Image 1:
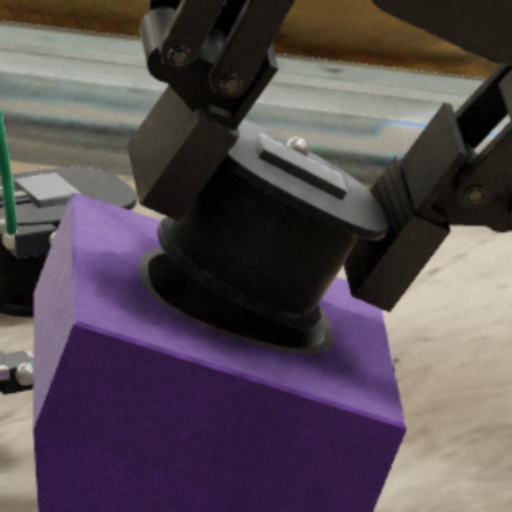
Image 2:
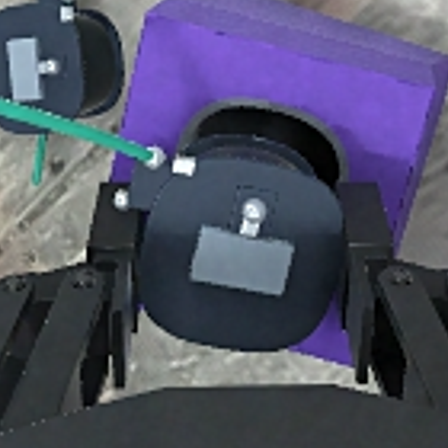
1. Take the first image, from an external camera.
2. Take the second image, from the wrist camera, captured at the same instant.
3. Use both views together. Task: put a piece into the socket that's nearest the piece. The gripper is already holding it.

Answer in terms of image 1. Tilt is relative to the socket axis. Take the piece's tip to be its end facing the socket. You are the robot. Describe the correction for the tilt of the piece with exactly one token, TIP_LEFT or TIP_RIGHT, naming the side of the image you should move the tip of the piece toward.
TIP_RIGHT

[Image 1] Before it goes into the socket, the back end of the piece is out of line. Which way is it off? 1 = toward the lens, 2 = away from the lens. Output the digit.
2

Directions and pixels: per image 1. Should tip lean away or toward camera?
away

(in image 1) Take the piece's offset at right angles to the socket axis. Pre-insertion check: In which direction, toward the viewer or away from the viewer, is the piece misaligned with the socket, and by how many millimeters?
Toward the viewer, 4.4 mm

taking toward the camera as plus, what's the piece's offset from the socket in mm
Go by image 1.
+4.4 mm

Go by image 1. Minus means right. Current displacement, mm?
1.4 mm

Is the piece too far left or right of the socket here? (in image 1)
left
